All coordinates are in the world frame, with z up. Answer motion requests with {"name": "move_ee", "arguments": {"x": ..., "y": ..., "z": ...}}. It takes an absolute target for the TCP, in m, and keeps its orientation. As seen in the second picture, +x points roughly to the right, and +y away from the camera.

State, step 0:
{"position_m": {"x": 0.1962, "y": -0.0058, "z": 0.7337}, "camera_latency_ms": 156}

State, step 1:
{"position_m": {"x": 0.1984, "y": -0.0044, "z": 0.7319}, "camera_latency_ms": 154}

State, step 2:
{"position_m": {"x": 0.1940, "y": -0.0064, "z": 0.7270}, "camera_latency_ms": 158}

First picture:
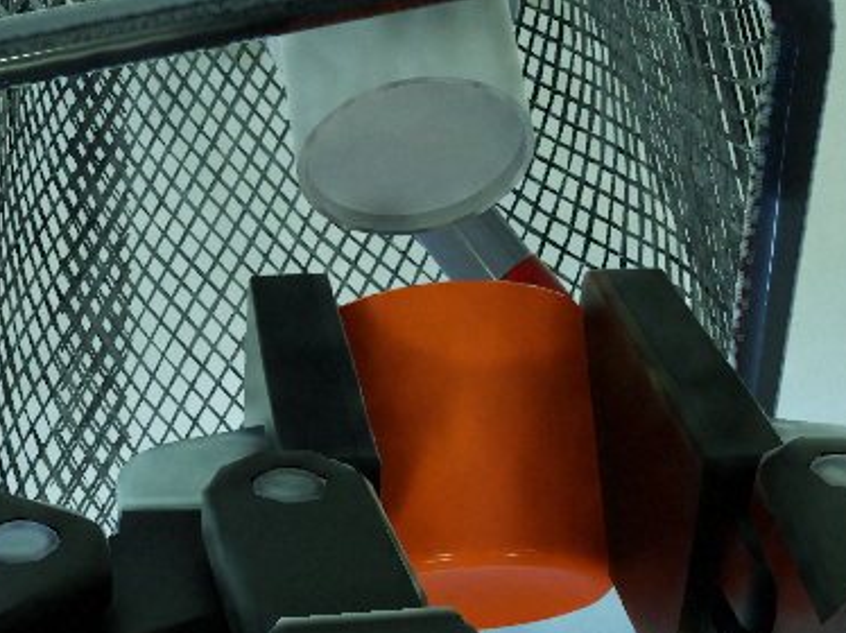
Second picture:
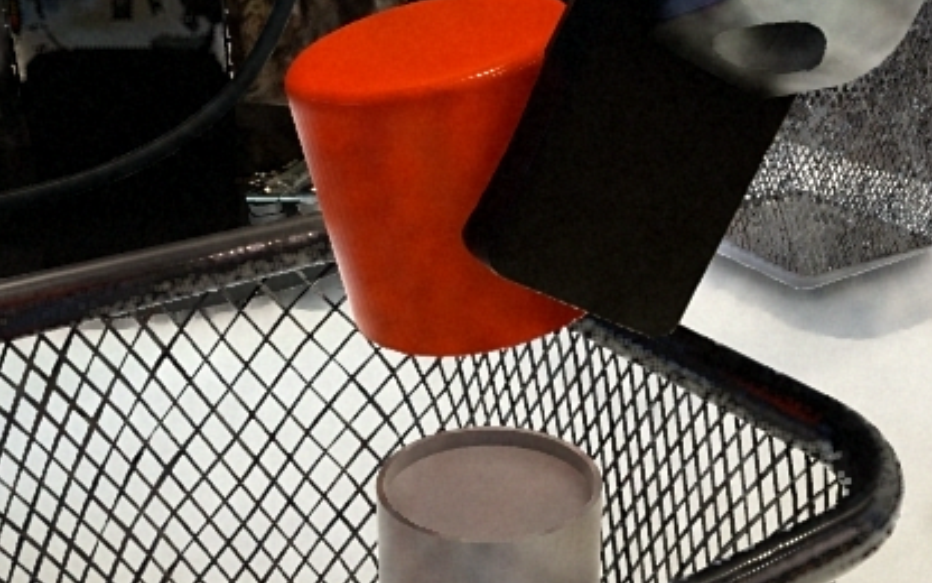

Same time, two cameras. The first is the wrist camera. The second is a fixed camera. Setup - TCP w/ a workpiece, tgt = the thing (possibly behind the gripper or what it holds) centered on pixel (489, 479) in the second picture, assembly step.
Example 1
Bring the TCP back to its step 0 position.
{"name": "move_ee", "arguments": {"x": 0.1962, "y": -0.0058, "z": 0.7337}}

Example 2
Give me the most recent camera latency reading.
158 ms
